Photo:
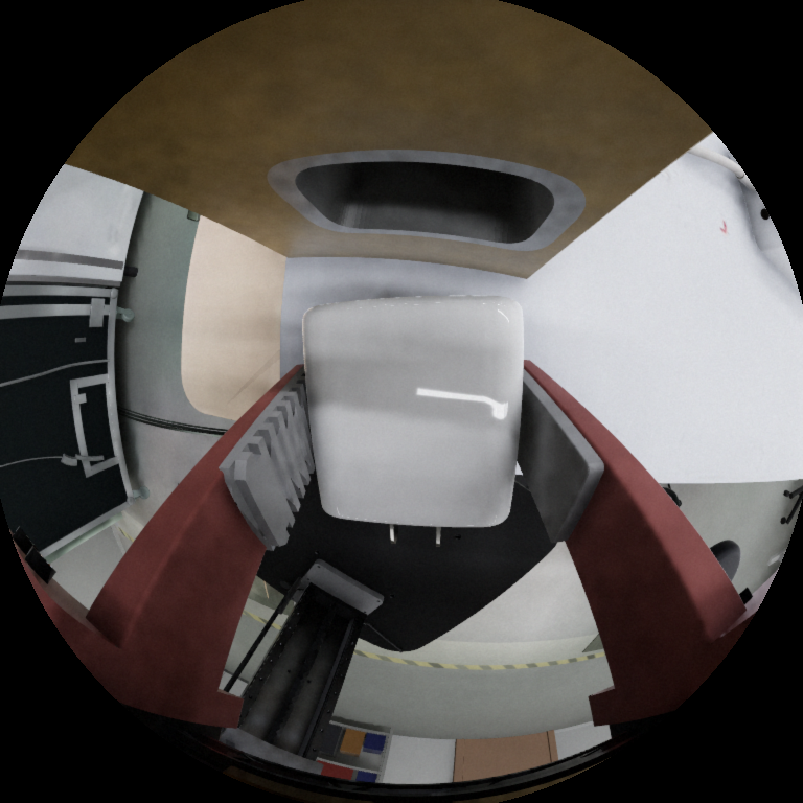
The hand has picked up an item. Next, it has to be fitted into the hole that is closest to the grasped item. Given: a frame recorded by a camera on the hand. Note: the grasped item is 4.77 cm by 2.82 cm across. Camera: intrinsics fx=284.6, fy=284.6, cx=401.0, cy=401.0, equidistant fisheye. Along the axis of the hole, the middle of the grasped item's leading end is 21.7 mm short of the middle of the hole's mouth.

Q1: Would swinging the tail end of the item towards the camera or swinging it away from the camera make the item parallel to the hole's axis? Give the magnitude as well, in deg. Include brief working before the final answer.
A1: If it were straight, the item would be seen about 82° from end-on
It's seen about 82° from end-on
Its tail end leans 82 - 82 = 0°
Answer: 0 deg

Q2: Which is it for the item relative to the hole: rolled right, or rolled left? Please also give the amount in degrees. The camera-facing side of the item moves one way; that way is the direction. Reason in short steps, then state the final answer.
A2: Across its leading end, its midline runs from (319, 311) to (513, 303)
Matched to the hole, that would run from (318, 311) to (512, 304)
So it's rolled about 1° left
Answer: left, 1 deg

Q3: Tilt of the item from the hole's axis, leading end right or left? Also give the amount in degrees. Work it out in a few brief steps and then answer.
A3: Leading end at (412, 304)
50 mm back along its center line: (416, 500)
If it were straight, that would be at (385, 499)
The difference has a component of 30.9 px right
At about 3.74 px/mm, that's 30.9 / 3.74 = 8.3 mm
Its tail end leans asin(8.3 / 50) = 10° that way, so its leading end points left
Answer: left, 10 deg

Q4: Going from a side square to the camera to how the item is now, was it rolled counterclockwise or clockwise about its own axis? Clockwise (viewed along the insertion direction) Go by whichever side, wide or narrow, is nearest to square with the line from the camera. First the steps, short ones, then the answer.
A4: Across its leading end, its midline runs from (319, 311) to (513, 303)
Square to the camera, that would run from (314, 310) to (509, 305)
So it's rolled about 7° counterclockwise
Answer: counterclockwise

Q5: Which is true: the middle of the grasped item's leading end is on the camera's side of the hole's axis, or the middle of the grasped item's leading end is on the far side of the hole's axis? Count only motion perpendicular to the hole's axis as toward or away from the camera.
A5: far side

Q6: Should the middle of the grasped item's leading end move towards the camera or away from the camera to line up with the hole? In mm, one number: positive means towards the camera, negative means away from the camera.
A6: 8.3

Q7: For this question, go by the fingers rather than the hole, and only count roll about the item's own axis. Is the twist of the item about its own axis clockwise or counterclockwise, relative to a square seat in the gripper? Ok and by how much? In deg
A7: counterclockwise, 8 deg
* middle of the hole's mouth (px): (423, 204)
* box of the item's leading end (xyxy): [291, 294, 529, 315]
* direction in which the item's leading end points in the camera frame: [-0.03, -0.98, -0.20]
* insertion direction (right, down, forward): [0.13, -0.97, -0.20]
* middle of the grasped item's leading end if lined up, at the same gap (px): (410, 298)
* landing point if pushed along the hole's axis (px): (423, 220)
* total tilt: 10 deg
